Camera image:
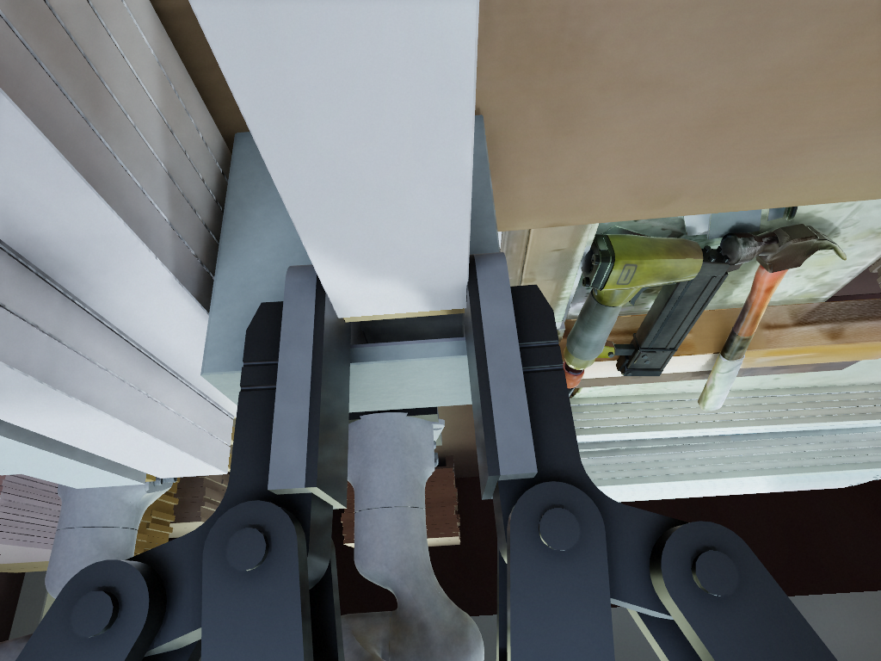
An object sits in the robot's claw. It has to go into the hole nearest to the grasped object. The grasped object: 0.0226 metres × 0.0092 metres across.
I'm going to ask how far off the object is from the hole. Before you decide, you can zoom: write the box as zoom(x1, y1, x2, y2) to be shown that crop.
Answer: zoom(230, 60, 640, 470)
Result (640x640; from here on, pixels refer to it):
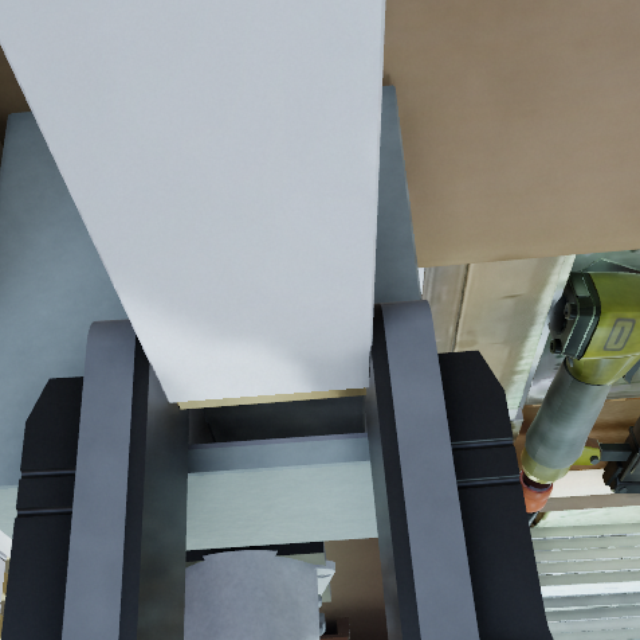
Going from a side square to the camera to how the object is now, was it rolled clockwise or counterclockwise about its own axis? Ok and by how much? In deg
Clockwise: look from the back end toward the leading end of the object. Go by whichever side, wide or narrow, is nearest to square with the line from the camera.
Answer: clockwise, 7.4°
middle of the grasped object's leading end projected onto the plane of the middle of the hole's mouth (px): x=279, y=415
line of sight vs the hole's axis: 27.4°
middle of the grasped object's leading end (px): x=272, y=385
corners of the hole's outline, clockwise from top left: x=189, y=376, x=364, y=364, x=370, y=432, x=188, y=444
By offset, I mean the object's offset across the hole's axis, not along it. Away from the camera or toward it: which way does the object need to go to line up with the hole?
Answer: away
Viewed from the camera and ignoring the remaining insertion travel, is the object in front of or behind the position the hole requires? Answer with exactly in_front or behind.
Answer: in_front
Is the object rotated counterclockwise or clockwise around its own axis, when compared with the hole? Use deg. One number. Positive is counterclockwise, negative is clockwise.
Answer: 0.7
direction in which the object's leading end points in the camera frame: [0.03, 0.40, 0.91]
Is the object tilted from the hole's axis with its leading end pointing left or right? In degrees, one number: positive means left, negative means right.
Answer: 0.3
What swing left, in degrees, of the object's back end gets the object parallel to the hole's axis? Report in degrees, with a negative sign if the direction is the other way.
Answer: 0.3
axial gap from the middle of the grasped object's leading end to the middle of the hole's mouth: 8.3 mm
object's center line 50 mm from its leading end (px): x=206, y=50
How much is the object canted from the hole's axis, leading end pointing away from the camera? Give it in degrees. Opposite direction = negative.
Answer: 1.8
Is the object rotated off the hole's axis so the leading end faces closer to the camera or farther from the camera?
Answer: farther
